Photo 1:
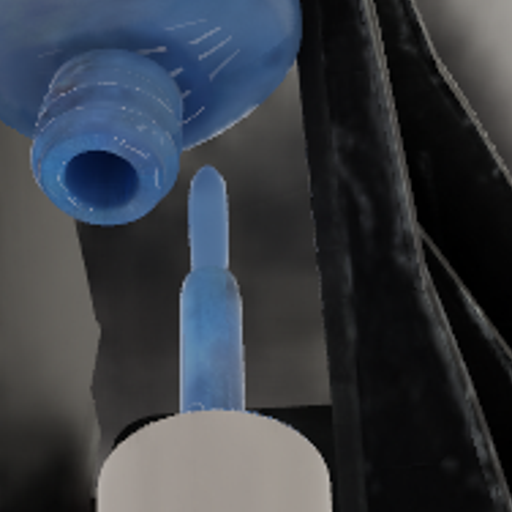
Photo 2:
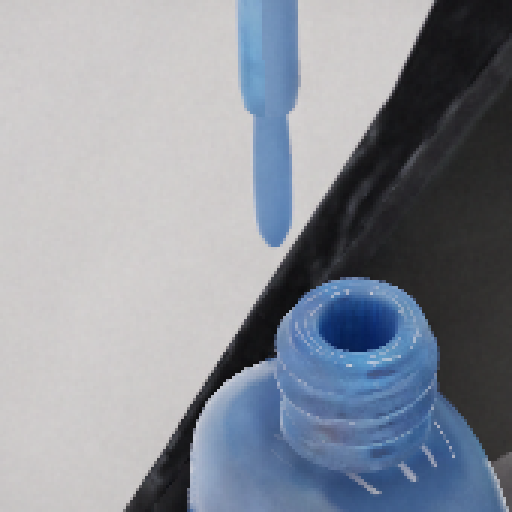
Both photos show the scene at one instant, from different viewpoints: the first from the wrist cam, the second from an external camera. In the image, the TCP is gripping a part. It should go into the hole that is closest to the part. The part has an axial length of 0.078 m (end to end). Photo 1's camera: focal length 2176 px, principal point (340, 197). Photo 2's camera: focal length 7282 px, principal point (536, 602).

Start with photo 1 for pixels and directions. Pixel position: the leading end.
(207, 171)
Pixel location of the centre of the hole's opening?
(101, 180)
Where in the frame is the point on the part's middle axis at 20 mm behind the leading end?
(211, 344)
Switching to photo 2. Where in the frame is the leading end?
(274, 242)
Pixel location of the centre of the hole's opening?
(357, 323)
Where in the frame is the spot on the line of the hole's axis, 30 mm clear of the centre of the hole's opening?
(363, 29)
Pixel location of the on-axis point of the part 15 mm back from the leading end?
(269, 87)
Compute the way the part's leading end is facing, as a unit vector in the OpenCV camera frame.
[0.00, 0.77, 0.64]
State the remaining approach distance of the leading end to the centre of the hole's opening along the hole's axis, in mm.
1.9 mm
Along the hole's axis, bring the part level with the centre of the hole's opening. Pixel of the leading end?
(274, 260)
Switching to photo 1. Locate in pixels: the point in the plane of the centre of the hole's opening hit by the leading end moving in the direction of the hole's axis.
(209, 157)
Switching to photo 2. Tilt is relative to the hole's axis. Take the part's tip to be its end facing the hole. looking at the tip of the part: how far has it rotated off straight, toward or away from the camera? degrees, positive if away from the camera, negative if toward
-5°
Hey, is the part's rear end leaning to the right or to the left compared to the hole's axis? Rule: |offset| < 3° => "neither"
neither
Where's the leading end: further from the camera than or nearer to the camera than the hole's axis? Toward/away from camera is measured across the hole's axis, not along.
further
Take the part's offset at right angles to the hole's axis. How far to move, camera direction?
7.2 mm toward the camera.
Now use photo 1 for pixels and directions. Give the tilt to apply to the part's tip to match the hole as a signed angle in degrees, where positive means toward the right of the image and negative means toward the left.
+5°
